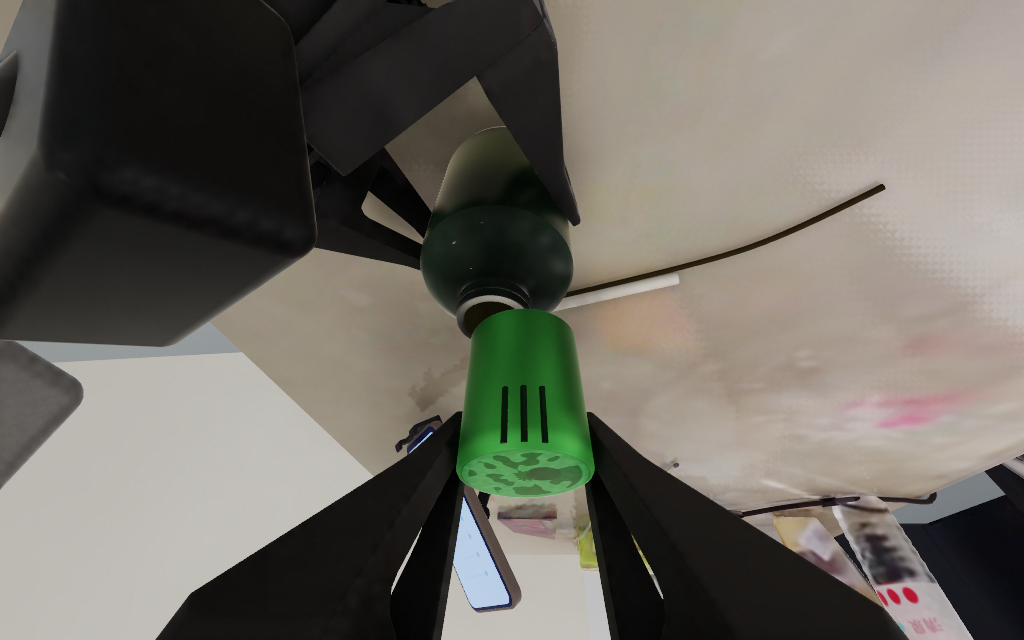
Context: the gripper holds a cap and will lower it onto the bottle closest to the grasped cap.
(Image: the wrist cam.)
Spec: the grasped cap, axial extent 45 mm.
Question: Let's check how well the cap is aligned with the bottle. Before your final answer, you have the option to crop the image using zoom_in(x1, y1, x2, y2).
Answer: zoom_in(320, 210, 640, 530)
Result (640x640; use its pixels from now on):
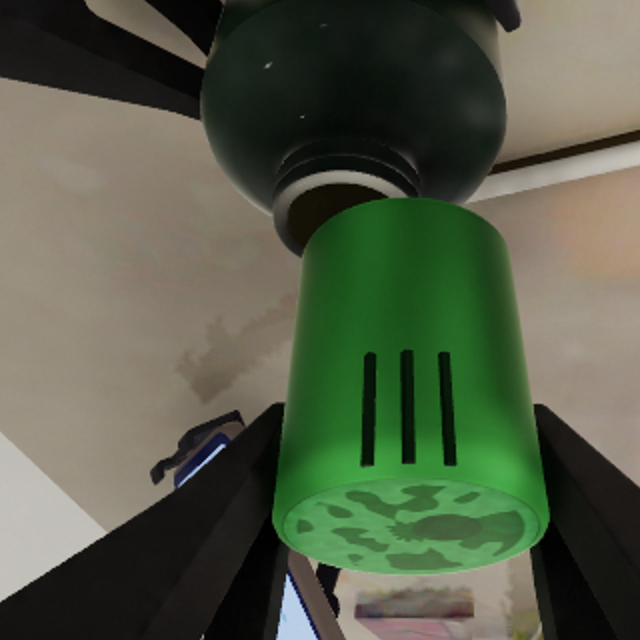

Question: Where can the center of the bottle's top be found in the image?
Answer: [345, 228]

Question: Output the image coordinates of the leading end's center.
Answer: [405, 269]

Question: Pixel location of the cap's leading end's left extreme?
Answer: [301, 266]

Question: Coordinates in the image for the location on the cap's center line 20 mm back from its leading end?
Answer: [407, 368]

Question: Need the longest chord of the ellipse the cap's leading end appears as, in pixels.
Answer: 209

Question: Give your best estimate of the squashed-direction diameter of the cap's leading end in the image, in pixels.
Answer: 134

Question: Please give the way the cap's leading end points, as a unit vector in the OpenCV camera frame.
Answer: [0.01, -0.72, 0.69]

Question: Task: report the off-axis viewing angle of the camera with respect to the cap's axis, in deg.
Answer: 50

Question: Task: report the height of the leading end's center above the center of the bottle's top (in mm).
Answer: 3

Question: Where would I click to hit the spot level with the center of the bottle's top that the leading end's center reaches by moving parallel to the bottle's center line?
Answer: [406, 254]

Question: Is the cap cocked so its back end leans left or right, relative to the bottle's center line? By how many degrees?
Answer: 1° right

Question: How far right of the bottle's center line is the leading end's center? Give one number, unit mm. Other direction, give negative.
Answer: 11

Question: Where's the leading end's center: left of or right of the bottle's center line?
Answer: Right

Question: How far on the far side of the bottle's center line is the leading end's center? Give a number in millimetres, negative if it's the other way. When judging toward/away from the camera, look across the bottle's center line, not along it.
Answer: 6

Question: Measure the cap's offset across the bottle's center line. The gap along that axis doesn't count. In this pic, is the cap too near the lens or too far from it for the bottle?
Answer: Too far
